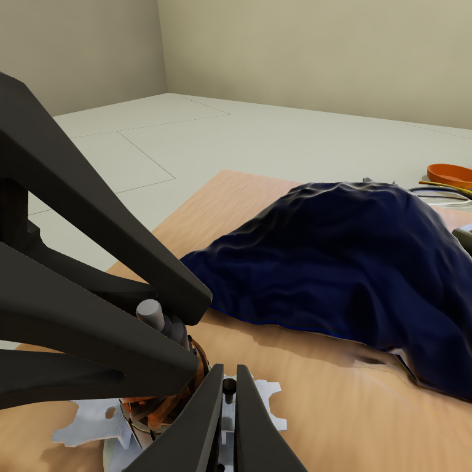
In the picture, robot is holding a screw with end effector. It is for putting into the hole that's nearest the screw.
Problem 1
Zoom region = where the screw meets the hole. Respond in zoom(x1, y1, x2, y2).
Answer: zoom(180, 350, 280, 450)
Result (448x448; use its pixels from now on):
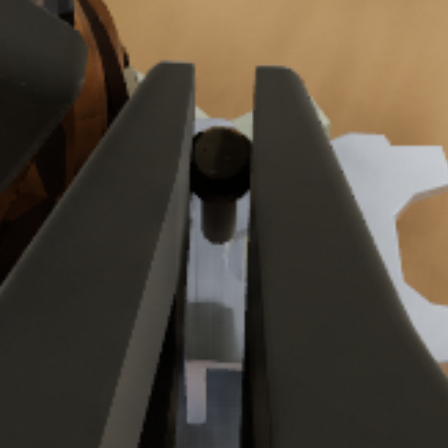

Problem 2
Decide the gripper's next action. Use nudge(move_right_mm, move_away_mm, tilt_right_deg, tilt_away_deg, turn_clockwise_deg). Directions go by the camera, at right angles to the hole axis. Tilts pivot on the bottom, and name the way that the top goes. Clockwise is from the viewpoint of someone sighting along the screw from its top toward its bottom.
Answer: nudge(2.7, 1.5, -1, -6, 0)

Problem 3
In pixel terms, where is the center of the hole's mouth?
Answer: (252, 254)

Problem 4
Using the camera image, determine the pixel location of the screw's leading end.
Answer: (218, 230)

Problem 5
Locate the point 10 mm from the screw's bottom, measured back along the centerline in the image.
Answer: (220, 152)

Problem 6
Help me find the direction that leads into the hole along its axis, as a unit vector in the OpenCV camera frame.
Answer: [-0.01, 0.81, 0.58]

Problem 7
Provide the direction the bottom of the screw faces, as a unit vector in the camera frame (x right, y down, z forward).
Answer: [-0.02, 0.87, 0.50]

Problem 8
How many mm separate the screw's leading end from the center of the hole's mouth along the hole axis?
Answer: 8 mm

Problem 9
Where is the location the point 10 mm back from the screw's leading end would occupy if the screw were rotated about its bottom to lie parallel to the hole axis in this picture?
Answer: (218, 165)
